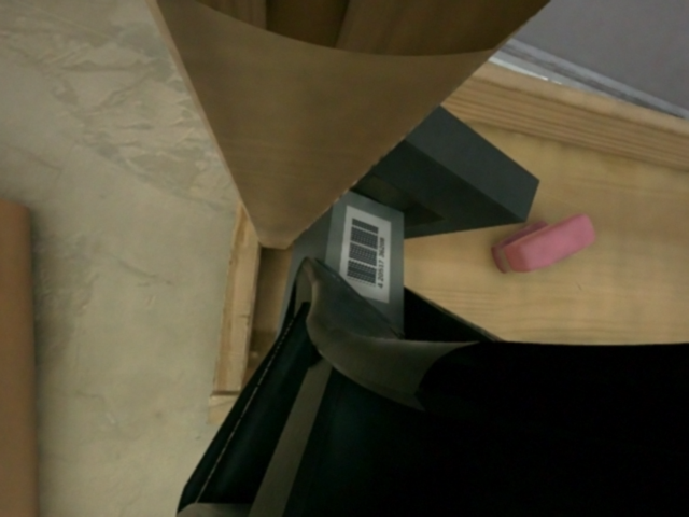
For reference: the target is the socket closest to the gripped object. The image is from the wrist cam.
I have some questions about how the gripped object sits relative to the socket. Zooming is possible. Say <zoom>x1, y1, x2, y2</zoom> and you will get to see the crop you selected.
<zoom>180, 20, 490, 330</zoom>
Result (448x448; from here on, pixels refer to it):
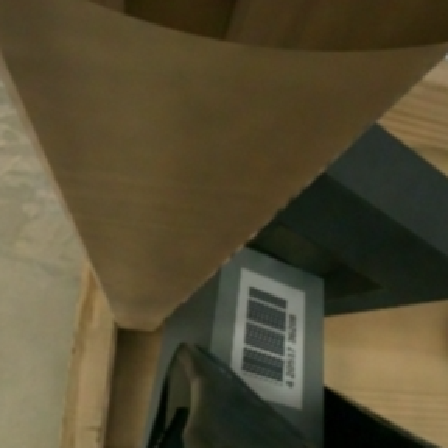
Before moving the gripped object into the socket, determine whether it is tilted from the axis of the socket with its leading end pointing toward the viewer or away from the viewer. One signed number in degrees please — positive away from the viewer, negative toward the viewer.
22.0
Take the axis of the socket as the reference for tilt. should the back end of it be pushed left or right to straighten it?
left
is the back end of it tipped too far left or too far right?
right
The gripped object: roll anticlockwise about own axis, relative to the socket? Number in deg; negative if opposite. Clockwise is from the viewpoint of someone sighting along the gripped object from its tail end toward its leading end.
-1.1
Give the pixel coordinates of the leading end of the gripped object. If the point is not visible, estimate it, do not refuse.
(238, 299)
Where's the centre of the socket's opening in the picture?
(293, 273)
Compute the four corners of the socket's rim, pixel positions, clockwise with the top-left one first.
(221, 262), (282, 224), (385, 288), (300, 305)
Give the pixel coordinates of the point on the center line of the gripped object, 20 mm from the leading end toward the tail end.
(232, 350)
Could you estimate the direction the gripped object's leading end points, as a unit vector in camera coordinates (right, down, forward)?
[0.09, -0.86, 0.50]
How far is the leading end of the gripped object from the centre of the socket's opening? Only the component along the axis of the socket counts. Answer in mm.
16.4 mm
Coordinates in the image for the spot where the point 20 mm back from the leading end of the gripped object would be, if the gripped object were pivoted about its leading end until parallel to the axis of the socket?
(214, 352)
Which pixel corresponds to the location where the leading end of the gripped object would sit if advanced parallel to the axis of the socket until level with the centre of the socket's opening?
(256, 257)
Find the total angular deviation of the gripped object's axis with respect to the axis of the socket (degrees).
26.6°
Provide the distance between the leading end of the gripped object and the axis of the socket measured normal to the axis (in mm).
13.9 mm
